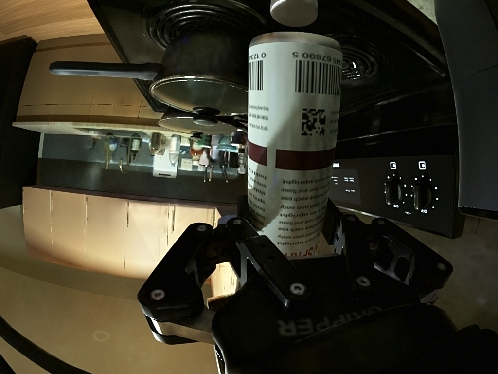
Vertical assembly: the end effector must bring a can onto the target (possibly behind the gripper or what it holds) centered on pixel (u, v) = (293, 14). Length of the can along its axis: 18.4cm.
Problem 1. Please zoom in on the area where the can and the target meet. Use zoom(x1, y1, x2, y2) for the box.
zoom(170, 0, 420, 250)
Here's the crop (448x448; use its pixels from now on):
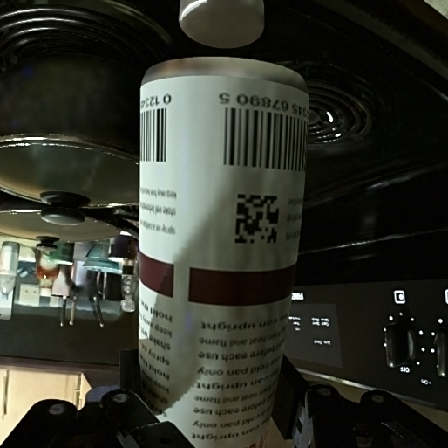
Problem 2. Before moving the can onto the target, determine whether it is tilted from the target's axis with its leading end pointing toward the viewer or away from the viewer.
toward
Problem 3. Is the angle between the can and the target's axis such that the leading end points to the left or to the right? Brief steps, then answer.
Leading end at (225, 74)
50 mm back along its center line: (220, 224)
If it were straight, that would be at (216, 221)
The difference has a component of 4.9 px to the right
At about 3.25 px/mm, that's 4.9 / 3.25 = 1.5 mm
Its back end leans asin(1.5 / 50) = 2° that way, so its leading end points to the left
Final answer: left
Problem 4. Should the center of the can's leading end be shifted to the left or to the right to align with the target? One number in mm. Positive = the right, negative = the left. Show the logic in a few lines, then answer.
Leading end at (225, 74), target at (221, 25)
Gap along the axis ≈ 11.6 mm
Pushed straight on, it lands at (226, 47)
Its miss has a component of 5.3 px to the right
Scale that way ≈ 3.18 px/mm
Offset = 5.3 / 3.18 = 1.7 mm
Final answer: -1.7
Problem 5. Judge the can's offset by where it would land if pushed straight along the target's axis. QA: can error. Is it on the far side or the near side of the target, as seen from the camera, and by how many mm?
Far side, 11.5 mm
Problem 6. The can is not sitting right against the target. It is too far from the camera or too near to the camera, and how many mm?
Too far from the camera, by 11.5 mm.
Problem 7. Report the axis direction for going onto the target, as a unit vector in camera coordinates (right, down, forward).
[0.10, -0.99, -0.05]
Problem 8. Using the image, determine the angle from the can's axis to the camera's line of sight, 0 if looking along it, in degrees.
78 deg
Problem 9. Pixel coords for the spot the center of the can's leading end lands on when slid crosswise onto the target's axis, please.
(220, 53)
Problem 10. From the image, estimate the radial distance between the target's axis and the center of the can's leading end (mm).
11.6 mm
